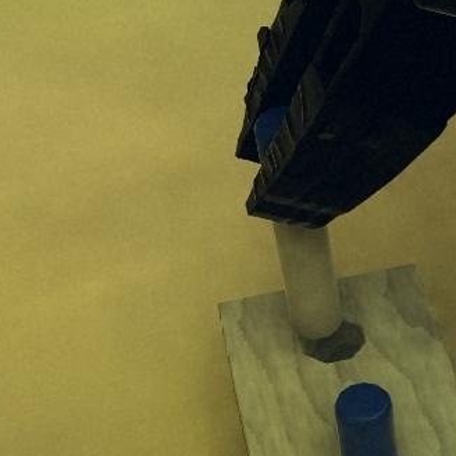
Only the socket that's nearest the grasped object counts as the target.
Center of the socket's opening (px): (332, 338)
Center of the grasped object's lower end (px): (316, 322)
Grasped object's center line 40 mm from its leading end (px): (284, 140)
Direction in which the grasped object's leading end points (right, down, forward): [0.11, 0.73, 0.67]
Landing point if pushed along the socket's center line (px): (316, 323)
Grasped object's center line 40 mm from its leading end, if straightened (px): (290, 138)
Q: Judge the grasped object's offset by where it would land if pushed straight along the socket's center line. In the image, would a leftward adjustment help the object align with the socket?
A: No
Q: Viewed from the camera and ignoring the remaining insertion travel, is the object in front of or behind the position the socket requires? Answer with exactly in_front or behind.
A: behind
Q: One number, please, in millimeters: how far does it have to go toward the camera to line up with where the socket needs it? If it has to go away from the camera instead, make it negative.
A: +4.4 mm
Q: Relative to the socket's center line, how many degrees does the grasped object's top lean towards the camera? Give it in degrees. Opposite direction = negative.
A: +1
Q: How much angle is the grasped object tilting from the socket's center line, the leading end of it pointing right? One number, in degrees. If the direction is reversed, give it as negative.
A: +1
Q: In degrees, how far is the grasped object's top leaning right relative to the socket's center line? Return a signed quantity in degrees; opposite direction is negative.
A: -1
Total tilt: 1 degree
